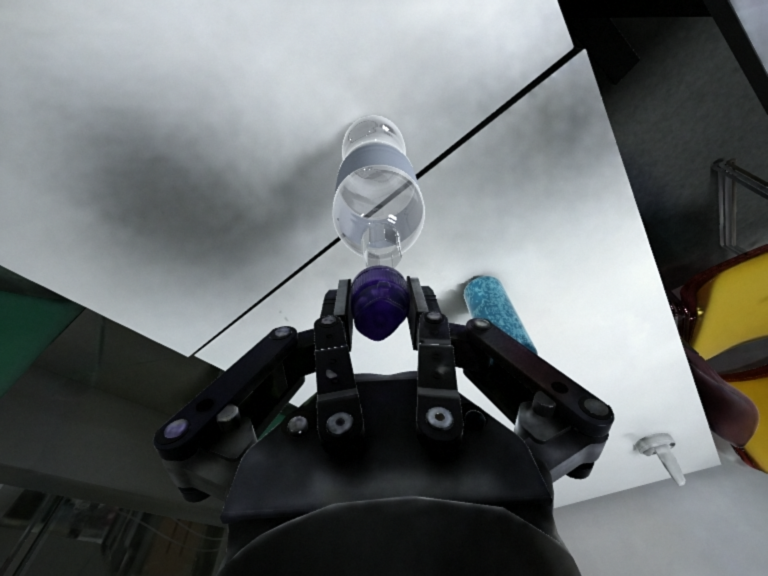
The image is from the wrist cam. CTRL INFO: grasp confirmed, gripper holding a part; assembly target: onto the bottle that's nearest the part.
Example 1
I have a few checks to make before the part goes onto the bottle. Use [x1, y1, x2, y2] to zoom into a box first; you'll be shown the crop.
[280, 210, 460, 390]
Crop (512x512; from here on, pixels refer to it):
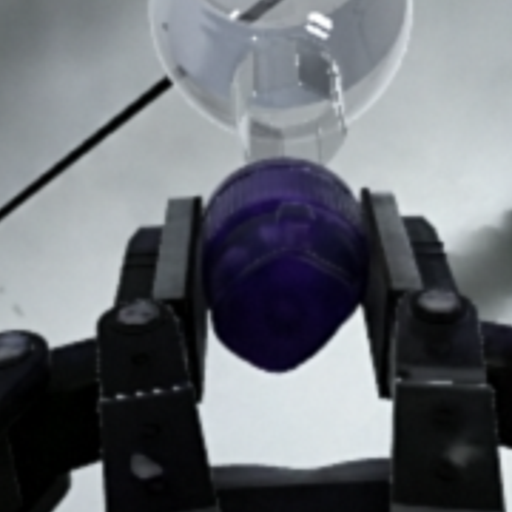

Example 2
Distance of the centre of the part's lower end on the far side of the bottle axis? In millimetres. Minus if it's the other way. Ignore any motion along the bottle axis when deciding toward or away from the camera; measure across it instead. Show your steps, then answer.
Leading end at [282, 232], bottle at [289, 131]
Gap along the axis ≈ 39.1 mm
Pushed straight on, it lands at [275, 120]
Its miss has a component of 11.6 px toward the camera
Scale that way ≈ 3.67 px/mm
Offset = 11.6 / 3.67 = 3.2 mm
Answer: -3.2

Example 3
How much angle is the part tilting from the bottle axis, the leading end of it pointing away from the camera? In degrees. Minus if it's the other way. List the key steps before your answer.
If it were straight, the part would be seen about 40° from end-on
It's seen about 29° from end-on
Its back end leans 40 - 29 = 11° toward the camera, so its leading end points away from the camera
Answer: +11

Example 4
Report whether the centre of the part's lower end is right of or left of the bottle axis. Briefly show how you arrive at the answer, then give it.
Leading end at [282, 232], bottle at [289, 131]
Gap along the axis ≈ 39.1 mm
Pushed straight on, it lands at [275, 120]
Its miss has a component of 12.6 px left
Scale that way ≈ 4.4 px/mm
Offset = 12.6 / 4.4 = 2.9 mm
Answer: Left
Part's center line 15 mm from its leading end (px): [284, 273]
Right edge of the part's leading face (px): [365, 226]
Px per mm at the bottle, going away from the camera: 3.6
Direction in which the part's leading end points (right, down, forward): [-0.04, -0.48, 0.88]
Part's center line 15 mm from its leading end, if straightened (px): [285, 285]
